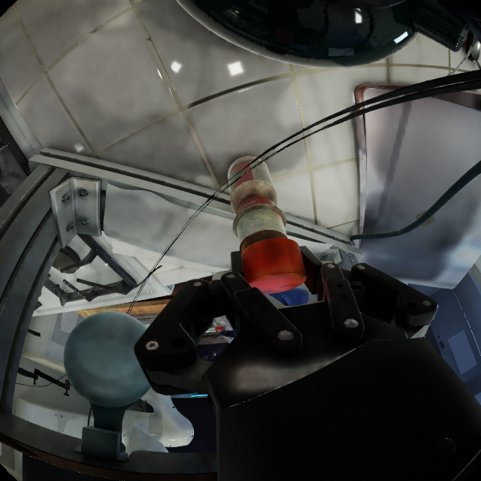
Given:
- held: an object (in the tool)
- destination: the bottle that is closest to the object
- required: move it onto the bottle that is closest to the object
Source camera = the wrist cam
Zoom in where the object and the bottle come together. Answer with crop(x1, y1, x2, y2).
crop(210, 180, 320, 290)
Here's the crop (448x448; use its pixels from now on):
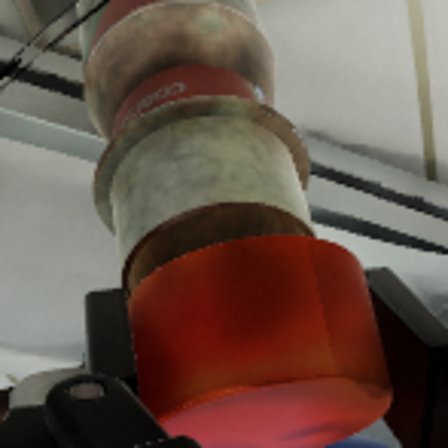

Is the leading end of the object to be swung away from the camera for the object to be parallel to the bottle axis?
Yes

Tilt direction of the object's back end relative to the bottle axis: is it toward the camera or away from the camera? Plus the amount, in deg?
13° away

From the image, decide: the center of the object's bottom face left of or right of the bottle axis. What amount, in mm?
3 mm right

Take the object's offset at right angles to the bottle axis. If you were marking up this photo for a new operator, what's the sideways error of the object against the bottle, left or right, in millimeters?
Right, 3 mm

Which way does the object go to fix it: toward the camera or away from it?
Away from the camera, 3 mm.

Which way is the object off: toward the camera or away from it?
Toward the camera, 3 mm.
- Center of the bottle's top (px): (221, 274)
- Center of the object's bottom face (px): (245, 296)
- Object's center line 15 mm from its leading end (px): (260, 374)
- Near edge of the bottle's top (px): (205, 204)
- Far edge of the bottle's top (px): (235, 333)
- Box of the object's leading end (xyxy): [126, 233, 362, 346]
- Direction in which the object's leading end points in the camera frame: [-0.11, -0.86, 0.50]
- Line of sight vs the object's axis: 65°
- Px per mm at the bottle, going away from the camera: 3.4
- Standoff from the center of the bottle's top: 9 mm
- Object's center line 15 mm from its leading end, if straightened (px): (260, 365)
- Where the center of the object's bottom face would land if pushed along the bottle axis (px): (237, 259)
